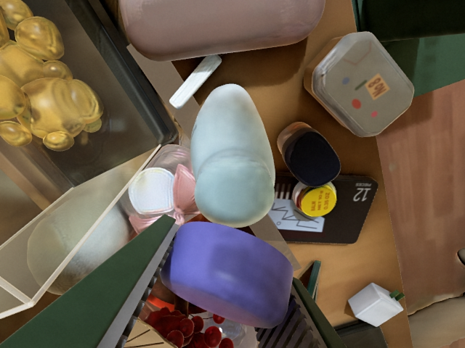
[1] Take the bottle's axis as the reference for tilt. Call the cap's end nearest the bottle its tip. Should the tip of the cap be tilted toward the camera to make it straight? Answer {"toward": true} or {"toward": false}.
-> {"toward": false}
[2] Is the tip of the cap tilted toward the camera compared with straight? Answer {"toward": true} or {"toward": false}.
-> {"toward": true}
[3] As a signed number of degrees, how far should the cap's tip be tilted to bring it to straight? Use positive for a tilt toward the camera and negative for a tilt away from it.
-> -24°
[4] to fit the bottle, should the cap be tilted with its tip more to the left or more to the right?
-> left
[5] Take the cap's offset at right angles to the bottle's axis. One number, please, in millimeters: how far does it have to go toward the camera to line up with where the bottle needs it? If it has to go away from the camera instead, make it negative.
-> +3 mm
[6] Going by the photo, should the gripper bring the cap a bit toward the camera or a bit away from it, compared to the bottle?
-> A bit toward the camera, 3 mm.
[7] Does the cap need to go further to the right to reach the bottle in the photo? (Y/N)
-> Y
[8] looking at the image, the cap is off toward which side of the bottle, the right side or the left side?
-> the left side
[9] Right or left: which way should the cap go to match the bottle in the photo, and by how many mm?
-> Right, 1 mm
